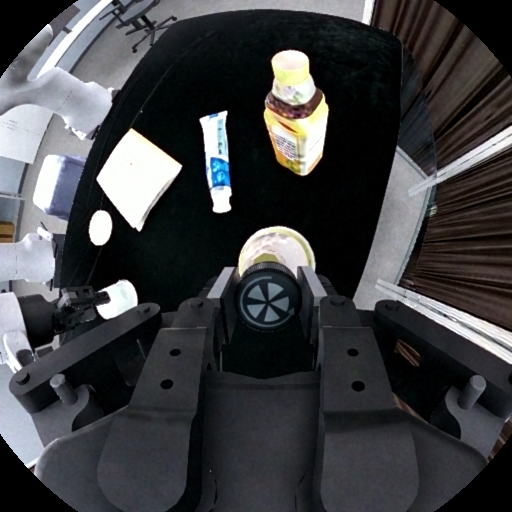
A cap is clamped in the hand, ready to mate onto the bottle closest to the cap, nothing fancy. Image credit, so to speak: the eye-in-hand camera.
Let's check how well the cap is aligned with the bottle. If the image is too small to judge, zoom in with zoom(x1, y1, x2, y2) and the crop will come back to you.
zoom(220, 220, 340, 340)
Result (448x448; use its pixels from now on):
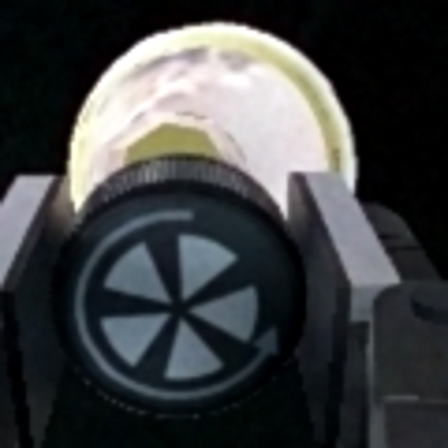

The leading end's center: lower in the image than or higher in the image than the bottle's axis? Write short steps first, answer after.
Leading end at [179, 264], bottle at [165, 188]
Gap along the axis ≈ 20.9 mm
Pushed straight on, it lands at [200, 241]
Its miss has a component of 52.4 px toward the bottom of the picture
Scale that way ≈ 6.08 px/mm
Offset = 52.4 / 6.08 = 8.6 mm
So: Lower

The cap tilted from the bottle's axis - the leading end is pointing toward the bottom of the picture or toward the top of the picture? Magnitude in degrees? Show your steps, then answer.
Leading end at [179, 264]
10 mm back along its center line: [179, 291]
If it were straight, that would be at [166, 278]
The difference has a component of 12.7 px toward the bottom of the picture
At about 7.76 px/mm, that's 12.7 / 7.76 = 1.6 mm
Its rear end leans asin(1.6 / 10) = 9° that way, so its leading end points toward the top of the picture
So: Up, 9°

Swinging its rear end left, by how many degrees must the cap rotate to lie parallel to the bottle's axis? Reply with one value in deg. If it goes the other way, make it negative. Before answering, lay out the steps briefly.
Leading end at [179, 264]
10 mm back along its center line: [179, 291]
If it were straight, that would be at [166, 278]
The difference has a component of 12.2 px right
At about 7.86 px/mm, that's 12.2 / 7.86 = 1.6 mm
Its rear end leans asin(1.6 / 10) = 9° that way, so its leading end points left
So: 9

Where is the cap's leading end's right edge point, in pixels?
[293, 261]

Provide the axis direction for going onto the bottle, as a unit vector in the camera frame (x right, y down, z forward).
[0.21, -0.02, 0.98]

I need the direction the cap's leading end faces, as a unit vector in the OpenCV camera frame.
[0.06, -0.18, 0.98]

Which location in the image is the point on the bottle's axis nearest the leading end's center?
[139, 201]
